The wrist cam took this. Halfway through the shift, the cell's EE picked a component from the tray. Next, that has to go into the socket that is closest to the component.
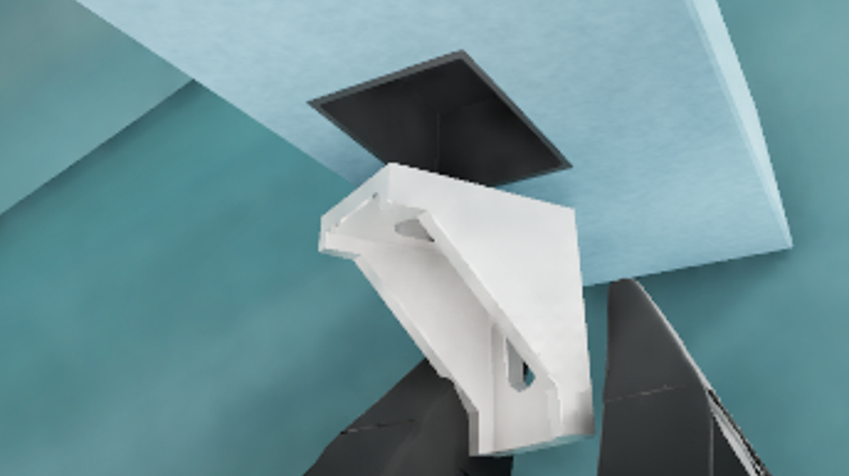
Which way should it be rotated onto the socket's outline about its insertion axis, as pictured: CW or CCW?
CW
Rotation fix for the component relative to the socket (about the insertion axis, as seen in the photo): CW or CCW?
CW
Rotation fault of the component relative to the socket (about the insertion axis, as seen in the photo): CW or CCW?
CCW
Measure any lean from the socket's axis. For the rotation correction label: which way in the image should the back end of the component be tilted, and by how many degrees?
Left, 2°
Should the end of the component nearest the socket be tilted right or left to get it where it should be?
right
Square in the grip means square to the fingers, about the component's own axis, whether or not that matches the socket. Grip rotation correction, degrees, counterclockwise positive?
-26°
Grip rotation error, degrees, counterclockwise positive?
+26°
